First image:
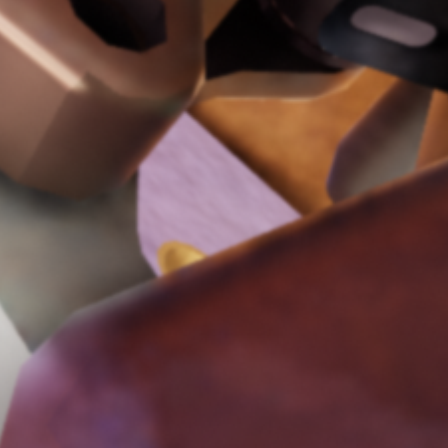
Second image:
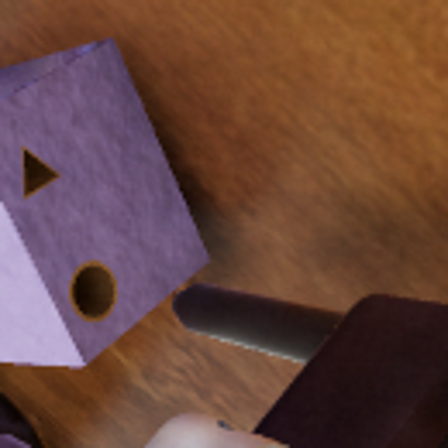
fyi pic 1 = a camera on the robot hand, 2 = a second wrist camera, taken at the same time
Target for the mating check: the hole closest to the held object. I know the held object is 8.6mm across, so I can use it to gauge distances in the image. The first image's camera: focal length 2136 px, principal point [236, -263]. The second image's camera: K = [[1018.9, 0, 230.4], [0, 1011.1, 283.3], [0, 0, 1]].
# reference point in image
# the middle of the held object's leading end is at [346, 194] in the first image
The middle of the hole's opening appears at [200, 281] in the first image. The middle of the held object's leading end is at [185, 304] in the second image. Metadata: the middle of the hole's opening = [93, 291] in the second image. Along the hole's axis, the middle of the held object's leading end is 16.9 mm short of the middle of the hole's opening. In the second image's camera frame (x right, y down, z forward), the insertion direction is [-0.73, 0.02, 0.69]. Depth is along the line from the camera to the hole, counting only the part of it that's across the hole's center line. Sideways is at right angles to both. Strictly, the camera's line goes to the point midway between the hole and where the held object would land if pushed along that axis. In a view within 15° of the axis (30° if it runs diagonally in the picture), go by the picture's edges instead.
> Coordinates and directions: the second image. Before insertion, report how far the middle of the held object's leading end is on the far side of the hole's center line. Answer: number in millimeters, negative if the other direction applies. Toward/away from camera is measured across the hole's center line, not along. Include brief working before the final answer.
The second image: leading end at [185, 304], hole at [93, 291]
The first image: leading end at [346, 194], hole at [200, 281]
Let g be the gap along the axis, d the offset away from the second image's camera, and s the offset downward in the second image
s ≈ 2.5 mm
In the second image it looks 15.7 mm out along the axis: 0.63 g + 0.78 d - 0.01 s = 15.7
In the first image it looks 17.0 mm out along the axis: 0.88 g + 0.41 d - 0.23 s = 17.0
Solving: g = 17.0 mm, d = 6.5 mm
So: 6.5

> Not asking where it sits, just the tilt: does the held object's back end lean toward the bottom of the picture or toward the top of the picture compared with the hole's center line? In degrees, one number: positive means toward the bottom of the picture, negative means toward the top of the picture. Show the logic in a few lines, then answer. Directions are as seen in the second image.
Leading end at [185, 304]
30 mm back along its center line: [288, 329]
If it were straight, that would be at [320, 303]
The difference has a component of 24.8 px toward the bottom of the picture
At about 6.52 px/mm, that's 24.8 / 6.52 = 3.8 mm
Its back end leans asin(3.8 / 30) = 7° that way, so its leading end points toward the top of the picture
So: 7

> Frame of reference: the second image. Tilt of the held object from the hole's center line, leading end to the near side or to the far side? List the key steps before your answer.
Leading end at [185, 304]
30 mm back along its center line: [288, 329]
If it were straight, that would be at [320, 303]
The difference has a component of 27.5 px to the near side
At about 4.16 px/mm, that's 27.5 / 4.16 = 6.6 mm
Its back end leans asin(6.6 / 30) = 13° that way, so its leading end points to the far side
So: far side
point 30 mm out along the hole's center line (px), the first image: [374, 84]
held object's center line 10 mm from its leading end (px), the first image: [398, 138]
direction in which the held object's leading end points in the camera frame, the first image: [-0.51, 0.69, 0.52]
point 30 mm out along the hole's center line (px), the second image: [212, 289]
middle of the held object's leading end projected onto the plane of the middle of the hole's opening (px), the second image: [122, 304]
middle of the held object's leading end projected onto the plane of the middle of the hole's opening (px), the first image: [250, 301]

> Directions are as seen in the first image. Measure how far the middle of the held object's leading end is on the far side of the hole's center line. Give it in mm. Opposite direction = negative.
4.6

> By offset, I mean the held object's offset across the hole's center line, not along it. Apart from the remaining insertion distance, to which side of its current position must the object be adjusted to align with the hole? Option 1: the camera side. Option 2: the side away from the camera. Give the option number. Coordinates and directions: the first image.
1

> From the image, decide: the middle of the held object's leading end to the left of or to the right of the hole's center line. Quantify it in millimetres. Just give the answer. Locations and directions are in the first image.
right, 5.4 mm
